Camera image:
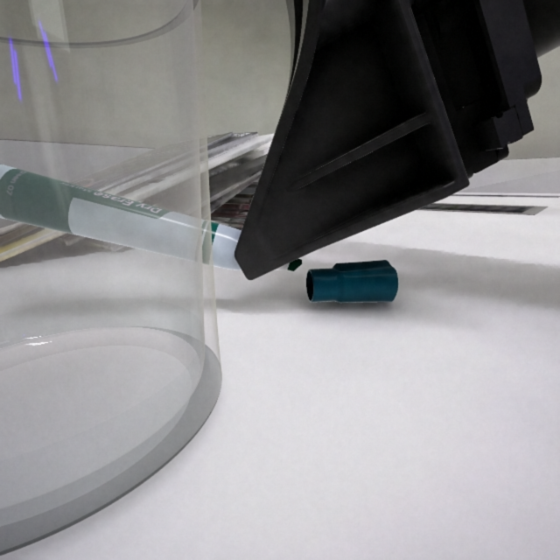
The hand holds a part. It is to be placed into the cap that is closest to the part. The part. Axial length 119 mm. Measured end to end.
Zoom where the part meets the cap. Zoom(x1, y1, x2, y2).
zoom(260, 210, 370, 320)
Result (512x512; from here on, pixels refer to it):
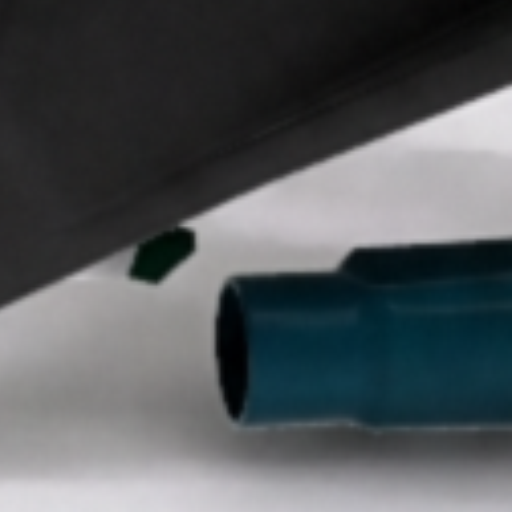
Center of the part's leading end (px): (190, 254)
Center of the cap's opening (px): (231, 352)
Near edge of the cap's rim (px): (248, 354)
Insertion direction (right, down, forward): [0.99, -0.05, 0.14]
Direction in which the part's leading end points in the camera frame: [0.96, 0.23, 0.12]
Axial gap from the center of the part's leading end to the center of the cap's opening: 3.8 mm
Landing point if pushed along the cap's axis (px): (232, 252)
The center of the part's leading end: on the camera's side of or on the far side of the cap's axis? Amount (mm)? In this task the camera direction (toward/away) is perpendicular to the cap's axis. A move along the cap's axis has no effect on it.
Camera's side, 2.1 mm
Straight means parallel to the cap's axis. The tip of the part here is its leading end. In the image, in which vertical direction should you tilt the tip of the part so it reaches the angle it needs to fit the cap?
Up
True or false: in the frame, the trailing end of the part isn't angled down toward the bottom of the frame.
True
